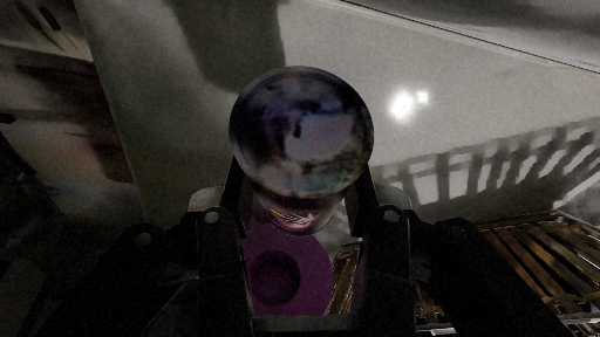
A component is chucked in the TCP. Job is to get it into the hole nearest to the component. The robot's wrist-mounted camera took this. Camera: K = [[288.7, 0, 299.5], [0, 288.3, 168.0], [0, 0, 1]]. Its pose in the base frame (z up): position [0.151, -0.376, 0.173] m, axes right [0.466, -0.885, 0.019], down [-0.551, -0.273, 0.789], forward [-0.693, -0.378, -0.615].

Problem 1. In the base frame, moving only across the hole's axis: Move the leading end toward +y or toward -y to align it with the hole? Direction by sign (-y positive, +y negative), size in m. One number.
-0.0180
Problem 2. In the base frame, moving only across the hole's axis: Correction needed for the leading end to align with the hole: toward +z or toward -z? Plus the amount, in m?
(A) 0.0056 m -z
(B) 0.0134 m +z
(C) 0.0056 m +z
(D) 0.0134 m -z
B
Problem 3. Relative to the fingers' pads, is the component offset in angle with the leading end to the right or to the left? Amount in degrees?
0 deg
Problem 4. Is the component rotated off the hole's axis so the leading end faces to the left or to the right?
right
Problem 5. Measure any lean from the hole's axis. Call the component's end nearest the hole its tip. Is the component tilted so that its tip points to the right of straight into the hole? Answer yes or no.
yes
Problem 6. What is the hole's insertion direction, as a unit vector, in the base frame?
[-0.88, -0.47, 0.00]
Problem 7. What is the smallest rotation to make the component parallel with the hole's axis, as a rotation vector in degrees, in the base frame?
[-9, 17, 1]
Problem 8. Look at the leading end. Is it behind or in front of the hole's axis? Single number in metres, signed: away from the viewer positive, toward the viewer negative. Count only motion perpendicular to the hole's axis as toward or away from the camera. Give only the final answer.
0.0109
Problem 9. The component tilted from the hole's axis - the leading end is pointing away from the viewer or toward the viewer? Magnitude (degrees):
19 deg away
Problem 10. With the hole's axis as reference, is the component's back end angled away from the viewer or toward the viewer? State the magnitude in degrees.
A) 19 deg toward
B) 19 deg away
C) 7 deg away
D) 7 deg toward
A
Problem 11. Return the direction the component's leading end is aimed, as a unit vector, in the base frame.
[-0.84, -0.43, -0.32]
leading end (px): (298,198)
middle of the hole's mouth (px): (274,276)
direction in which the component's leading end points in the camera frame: [-0.01, 0.33, 0.95]
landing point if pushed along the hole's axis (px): (299,259)
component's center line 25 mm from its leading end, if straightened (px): (297,172)
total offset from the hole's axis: 0.0244 m
